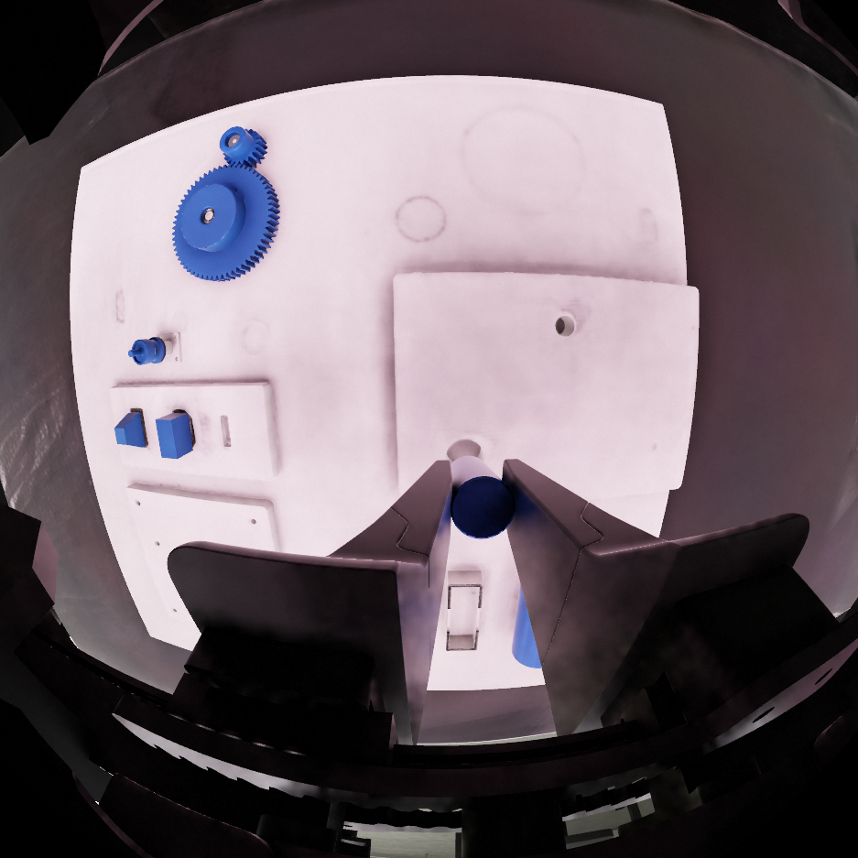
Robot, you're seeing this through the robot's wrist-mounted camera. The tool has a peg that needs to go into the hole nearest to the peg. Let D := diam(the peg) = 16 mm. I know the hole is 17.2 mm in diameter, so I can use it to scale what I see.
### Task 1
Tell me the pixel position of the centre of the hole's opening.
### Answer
[464, 457]

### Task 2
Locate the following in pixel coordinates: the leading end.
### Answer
[468, 476]

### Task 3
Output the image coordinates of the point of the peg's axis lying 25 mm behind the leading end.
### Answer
[474, 489]

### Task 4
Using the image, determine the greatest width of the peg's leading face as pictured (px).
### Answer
43

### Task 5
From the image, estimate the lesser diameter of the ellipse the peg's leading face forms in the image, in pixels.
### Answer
42

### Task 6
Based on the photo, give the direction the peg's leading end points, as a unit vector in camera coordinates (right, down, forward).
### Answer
[0.05, 0.07, 1.00]

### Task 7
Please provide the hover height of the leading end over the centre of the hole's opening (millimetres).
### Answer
32

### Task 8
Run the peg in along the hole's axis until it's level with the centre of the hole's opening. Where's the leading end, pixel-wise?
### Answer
[463, 449]

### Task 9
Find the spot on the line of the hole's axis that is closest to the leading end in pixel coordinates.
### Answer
[469, 485]

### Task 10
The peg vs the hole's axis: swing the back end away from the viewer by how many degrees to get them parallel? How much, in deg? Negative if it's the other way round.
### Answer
13

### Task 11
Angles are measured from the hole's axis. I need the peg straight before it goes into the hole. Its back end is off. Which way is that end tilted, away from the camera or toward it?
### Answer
Toward the camera.

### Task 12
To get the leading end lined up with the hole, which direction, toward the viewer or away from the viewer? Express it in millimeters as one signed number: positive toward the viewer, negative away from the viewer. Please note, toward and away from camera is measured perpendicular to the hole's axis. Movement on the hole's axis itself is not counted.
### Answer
-4

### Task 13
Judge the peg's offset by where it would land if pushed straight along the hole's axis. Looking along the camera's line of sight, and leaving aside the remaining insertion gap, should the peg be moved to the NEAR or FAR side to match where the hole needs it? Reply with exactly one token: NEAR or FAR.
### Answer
FAR
